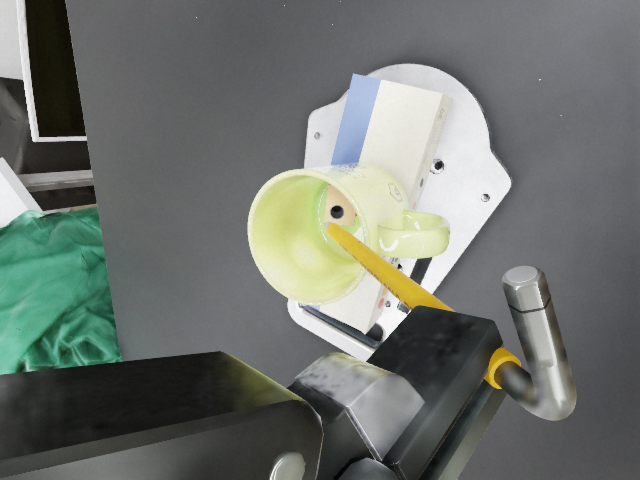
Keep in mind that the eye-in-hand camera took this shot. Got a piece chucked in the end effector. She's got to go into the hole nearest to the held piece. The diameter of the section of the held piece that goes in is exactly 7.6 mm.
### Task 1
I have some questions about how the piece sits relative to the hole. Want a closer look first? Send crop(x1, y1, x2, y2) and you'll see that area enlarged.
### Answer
crop(290, 160, 390, 260)
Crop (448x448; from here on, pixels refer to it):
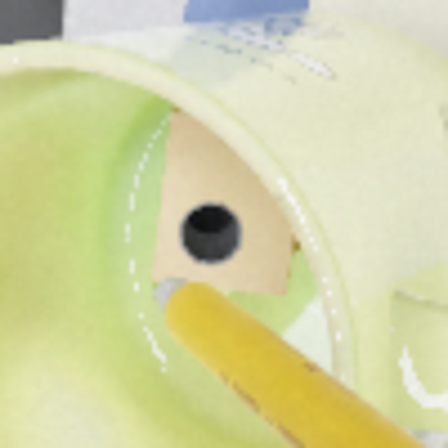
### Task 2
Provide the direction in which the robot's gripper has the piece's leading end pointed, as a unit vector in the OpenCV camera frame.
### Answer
[-0.23, -0.24, 0.94]
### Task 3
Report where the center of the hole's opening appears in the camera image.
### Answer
(210, 234)
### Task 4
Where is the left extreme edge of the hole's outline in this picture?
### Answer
(181, 234)
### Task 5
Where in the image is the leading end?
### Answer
(170, 293)
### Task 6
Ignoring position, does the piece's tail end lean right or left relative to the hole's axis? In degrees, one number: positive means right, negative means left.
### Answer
+15
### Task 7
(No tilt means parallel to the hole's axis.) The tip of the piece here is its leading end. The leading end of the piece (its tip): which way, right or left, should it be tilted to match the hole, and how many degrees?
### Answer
Right, 15°
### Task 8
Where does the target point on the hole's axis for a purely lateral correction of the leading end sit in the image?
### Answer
(213, 298)
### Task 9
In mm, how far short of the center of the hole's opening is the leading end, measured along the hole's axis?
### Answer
Can't tell exactly when looking along the axis: roughly 38 to 65 mm. A side view would help.
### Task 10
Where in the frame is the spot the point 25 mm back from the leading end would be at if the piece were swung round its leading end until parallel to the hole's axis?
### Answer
(167, 342)
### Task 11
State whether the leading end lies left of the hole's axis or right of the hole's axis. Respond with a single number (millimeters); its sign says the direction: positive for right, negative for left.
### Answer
-5.3
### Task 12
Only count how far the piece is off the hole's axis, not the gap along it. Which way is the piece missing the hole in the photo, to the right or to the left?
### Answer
It's missing it to the left.
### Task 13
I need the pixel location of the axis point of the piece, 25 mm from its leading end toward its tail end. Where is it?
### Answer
(229, 341)
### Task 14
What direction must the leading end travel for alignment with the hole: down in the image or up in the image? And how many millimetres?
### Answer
0.6 mm down
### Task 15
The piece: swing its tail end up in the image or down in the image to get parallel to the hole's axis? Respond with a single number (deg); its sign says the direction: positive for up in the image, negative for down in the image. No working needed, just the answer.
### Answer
0
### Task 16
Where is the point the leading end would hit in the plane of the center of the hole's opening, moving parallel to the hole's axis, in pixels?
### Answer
(174, 229)
